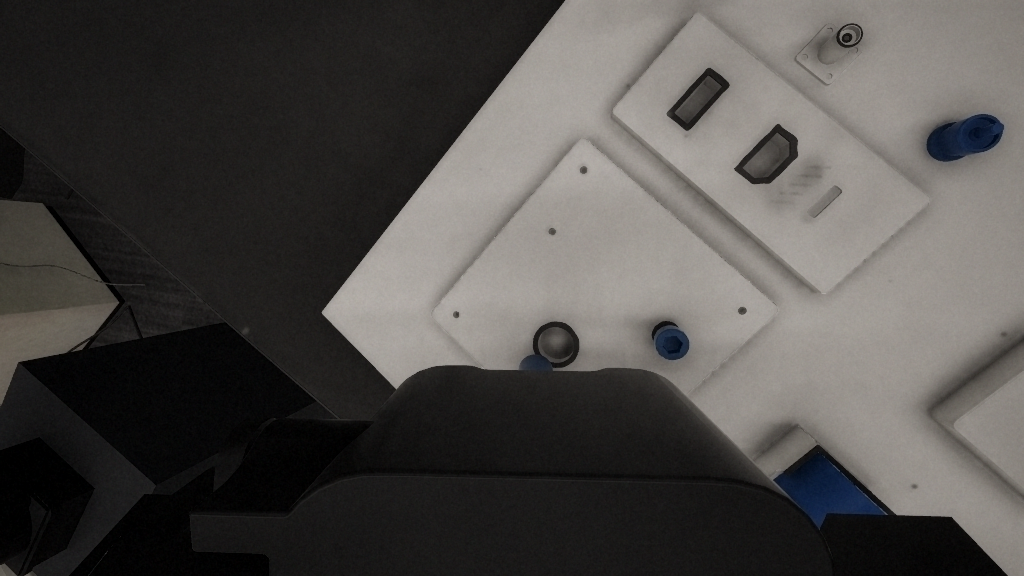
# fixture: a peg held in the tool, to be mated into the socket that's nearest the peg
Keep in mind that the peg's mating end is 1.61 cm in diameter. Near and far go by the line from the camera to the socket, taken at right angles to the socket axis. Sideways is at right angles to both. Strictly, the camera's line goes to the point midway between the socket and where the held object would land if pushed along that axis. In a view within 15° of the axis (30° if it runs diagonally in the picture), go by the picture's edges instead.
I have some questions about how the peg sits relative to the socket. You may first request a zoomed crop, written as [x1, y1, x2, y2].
[450, 280, 600, 430]
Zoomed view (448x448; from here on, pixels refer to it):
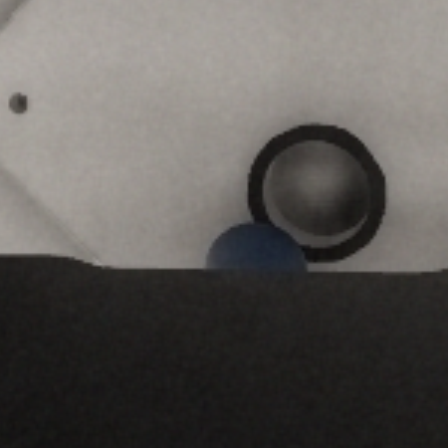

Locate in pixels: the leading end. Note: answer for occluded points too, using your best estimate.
(255, 270)

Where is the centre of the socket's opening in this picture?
(315, 194)

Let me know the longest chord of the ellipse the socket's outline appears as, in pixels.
111 px

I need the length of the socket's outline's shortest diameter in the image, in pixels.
106 px

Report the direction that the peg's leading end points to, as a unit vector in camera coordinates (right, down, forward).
[0.06, -0.18, 0.98]

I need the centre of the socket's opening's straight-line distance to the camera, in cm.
20.2 cm

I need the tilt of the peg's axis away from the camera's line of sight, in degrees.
21.1°

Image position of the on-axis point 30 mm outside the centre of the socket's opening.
(288, 245)

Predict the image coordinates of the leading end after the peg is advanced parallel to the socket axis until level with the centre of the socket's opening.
(259, 263)

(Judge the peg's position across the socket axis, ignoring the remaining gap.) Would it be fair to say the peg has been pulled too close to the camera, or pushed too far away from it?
pushed

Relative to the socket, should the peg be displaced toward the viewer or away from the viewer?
Toward the viewer

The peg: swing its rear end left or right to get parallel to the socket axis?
Left
